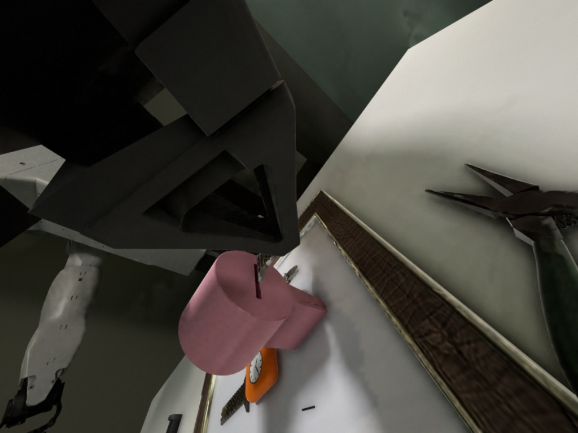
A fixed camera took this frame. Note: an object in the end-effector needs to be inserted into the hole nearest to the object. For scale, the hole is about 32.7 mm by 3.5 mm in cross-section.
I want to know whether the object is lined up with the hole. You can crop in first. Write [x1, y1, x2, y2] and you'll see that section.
[210, 240, 310, 340]
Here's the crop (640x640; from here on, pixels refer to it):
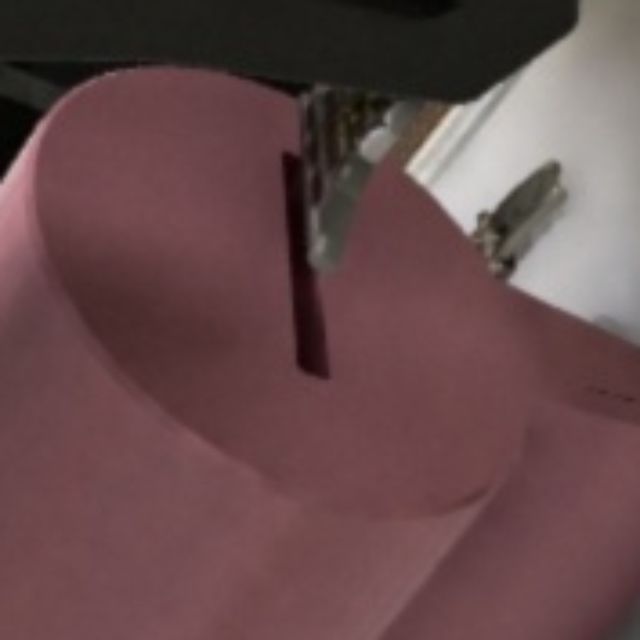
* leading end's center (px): [310, 175]
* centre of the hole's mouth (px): [303, 250]
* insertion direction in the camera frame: [-0.56, 0.81, 0.17]
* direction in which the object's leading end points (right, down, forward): [-0.64, 0.76, 0.05]
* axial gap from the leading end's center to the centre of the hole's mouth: 7 mm
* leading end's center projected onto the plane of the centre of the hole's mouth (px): [274, 226]
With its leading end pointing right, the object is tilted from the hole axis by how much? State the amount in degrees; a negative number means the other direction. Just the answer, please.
-5
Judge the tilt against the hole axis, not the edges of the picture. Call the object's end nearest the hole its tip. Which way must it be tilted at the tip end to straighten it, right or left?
right
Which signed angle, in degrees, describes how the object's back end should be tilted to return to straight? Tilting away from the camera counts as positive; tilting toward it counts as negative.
-7°
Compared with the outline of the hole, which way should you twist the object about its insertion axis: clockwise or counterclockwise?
Twist it counterclockwise.
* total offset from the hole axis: 4 mm
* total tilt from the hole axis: 9 degrees
